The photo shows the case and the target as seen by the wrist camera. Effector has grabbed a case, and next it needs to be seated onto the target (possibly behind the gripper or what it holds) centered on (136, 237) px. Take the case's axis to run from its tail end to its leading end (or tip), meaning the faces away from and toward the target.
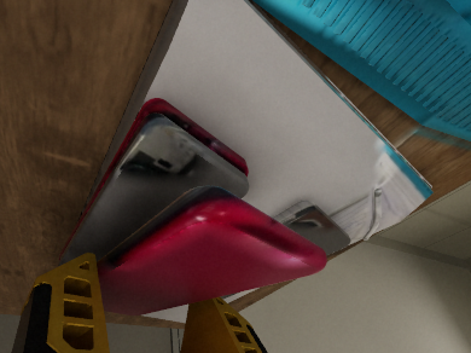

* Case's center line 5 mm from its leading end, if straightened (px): (151, 285)

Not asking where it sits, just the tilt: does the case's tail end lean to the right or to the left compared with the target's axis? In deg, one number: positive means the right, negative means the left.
-5

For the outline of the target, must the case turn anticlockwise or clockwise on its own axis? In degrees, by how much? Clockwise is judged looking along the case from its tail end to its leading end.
0°

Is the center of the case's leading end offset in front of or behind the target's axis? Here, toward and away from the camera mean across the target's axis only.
In front

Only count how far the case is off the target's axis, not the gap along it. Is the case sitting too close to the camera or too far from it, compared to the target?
Too close
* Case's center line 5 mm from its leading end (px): (151, 285)
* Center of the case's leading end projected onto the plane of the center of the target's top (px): (150, 225)

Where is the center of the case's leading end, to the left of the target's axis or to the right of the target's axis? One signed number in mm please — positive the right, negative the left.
9.5

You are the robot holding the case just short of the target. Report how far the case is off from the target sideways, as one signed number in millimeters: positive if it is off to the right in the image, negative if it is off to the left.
+9.5 mm

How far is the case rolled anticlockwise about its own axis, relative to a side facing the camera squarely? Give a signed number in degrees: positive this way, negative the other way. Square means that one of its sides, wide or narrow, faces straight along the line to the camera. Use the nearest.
-32
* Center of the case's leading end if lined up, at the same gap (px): (135, 287)
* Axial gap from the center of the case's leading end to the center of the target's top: 37.5 mm

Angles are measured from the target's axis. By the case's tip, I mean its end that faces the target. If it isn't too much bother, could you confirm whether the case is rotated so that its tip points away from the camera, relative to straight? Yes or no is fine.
No
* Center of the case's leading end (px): (151, 277)
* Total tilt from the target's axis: 11°
